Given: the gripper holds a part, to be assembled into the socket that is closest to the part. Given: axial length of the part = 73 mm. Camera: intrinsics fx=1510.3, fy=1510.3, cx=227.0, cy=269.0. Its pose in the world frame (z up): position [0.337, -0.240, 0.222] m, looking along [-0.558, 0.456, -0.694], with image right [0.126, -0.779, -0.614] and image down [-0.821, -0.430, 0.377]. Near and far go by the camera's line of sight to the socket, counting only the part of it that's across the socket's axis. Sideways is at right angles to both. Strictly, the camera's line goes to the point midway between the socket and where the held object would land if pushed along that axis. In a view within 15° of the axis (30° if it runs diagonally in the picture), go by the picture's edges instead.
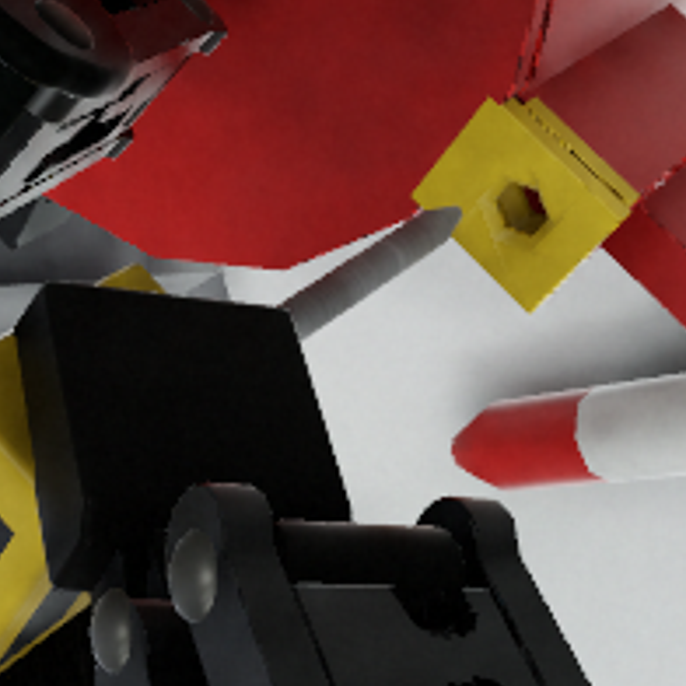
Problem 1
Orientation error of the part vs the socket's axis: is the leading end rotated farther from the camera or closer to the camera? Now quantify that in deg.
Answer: 1° farther

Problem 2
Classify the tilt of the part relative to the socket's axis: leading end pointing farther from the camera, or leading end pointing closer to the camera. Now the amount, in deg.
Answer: 1° farther

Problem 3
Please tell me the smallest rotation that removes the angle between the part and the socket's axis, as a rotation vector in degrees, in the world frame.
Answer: [0, -1, 0]

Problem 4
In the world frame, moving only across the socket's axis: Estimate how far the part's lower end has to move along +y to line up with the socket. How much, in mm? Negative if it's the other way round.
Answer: -0.6

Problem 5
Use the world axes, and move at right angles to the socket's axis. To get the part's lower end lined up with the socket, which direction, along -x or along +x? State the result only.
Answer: -x

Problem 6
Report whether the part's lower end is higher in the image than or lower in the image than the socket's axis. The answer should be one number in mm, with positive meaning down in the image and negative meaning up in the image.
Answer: -3.8

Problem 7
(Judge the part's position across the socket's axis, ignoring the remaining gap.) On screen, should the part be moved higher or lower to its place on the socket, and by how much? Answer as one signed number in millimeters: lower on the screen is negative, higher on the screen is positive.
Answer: -3.8 mm

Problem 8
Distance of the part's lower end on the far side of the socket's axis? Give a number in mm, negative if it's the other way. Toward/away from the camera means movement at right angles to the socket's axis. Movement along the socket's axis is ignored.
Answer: -4.6

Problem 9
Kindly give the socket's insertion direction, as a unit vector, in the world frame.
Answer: [0.00, 0.00, -1.00]
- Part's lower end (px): (457, 211)
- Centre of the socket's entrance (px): (515, 213)
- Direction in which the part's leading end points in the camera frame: [0.61, -0.36, 0.71]
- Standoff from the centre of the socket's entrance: 14.3 mm
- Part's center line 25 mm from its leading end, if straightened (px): (320, 306)
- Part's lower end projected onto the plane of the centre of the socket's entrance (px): (523, 166)
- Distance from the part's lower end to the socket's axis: 6.0 mm
